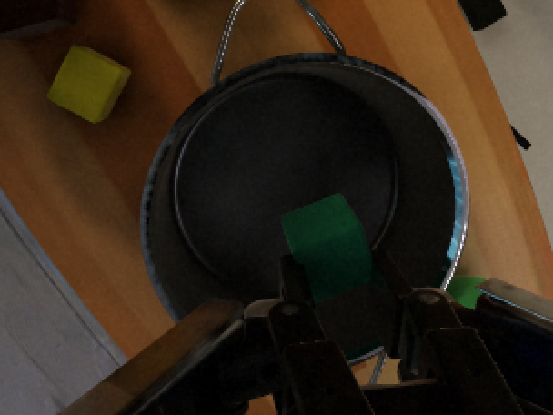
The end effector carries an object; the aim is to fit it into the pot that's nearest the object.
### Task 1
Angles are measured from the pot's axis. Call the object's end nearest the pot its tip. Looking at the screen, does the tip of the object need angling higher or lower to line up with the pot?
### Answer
Lower
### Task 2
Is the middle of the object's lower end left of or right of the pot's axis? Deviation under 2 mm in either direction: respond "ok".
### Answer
ok
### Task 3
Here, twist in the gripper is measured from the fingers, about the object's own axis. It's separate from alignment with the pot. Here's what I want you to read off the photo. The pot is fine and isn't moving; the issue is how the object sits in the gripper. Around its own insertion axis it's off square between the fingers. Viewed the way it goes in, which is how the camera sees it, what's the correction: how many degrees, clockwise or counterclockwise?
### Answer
19.5 degrees clockwise
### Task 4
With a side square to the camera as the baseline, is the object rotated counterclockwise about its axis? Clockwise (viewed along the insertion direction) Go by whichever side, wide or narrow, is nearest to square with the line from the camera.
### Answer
no
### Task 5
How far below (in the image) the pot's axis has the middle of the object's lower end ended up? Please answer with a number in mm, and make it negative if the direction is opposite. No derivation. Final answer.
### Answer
-1
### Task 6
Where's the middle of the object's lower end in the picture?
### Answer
[319, 230]
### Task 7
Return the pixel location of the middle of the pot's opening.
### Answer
[316, 230]
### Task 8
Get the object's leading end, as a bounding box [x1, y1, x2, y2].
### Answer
[278, 190, 357, 267]
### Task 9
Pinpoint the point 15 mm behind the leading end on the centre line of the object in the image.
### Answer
[329, 249]
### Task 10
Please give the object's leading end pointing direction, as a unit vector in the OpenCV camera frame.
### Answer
[-0.11, -0.40, 0.91]
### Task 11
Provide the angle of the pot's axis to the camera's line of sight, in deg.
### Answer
22.6
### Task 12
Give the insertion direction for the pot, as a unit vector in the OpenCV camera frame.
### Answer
[-0.11, -0.26, 0.96]
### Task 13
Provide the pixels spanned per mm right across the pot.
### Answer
2.6
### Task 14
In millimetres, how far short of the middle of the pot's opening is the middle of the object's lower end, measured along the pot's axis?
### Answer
2 mm
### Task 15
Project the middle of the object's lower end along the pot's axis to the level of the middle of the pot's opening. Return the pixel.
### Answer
[318, 228]
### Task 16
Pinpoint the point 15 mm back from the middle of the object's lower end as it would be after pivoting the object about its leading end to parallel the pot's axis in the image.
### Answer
[329, 243]
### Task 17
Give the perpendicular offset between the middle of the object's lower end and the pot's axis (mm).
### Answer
1
